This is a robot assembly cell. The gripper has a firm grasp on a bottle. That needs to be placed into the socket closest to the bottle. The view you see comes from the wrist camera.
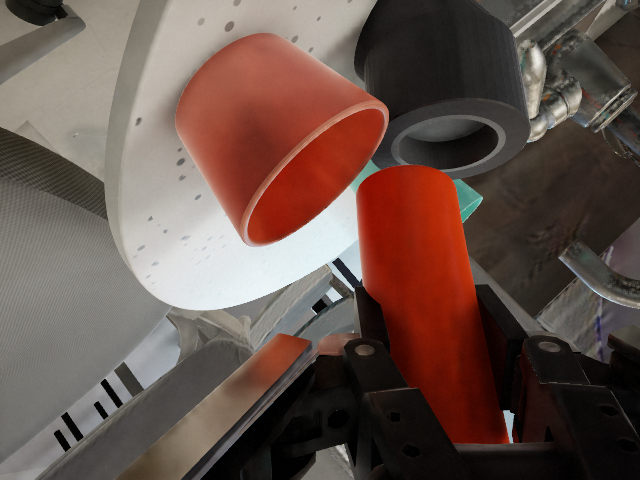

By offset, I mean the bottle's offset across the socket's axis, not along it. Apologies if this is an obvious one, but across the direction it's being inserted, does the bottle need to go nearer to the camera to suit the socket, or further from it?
further
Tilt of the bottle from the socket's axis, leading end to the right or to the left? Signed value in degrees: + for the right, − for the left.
-0.5
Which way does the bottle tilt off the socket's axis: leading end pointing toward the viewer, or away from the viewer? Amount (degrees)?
7.8° away
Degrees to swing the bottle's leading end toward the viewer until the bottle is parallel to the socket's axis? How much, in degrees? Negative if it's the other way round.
7.8
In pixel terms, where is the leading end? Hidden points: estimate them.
[405, 191]
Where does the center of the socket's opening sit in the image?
[447, 146]
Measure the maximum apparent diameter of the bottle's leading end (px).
100
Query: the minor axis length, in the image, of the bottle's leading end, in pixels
54
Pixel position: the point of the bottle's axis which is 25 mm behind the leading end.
[409, 256]
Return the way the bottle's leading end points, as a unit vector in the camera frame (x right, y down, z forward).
[0.01, -0.88, 0.47]
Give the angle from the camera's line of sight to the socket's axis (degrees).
60.6
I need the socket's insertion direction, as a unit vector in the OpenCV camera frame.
[-0.01, -0.94, 0.35]
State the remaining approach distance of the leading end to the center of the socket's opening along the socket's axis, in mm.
19.0 mm
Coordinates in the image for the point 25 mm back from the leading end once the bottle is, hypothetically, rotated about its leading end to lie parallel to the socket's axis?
[410, 260]
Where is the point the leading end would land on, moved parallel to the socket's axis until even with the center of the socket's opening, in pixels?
[401, 143]
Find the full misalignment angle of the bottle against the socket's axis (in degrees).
7.8
